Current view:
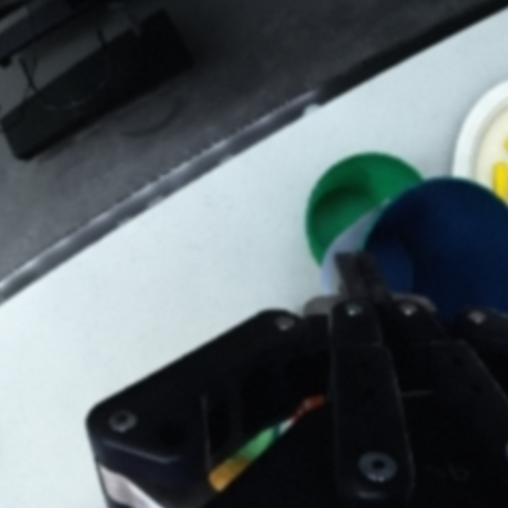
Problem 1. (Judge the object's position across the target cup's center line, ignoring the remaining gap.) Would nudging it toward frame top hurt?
No
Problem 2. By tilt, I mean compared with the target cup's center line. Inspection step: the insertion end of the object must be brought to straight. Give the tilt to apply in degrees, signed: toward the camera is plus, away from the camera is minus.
-6°
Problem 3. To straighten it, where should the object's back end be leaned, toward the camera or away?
It should be leaned toward the camera.
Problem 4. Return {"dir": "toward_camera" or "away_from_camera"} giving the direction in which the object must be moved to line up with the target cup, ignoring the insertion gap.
{"dir": "away_from_camera"}
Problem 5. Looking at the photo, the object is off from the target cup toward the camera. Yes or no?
Yes
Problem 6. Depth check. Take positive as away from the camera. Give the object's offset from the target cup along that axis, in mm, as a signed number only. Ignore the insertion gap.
-3.8
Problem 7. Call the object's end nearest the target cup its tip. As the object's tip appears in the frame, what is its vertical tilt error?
Tip tilted down
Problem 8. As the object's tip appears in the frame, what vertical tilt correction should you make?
Tip tilted up
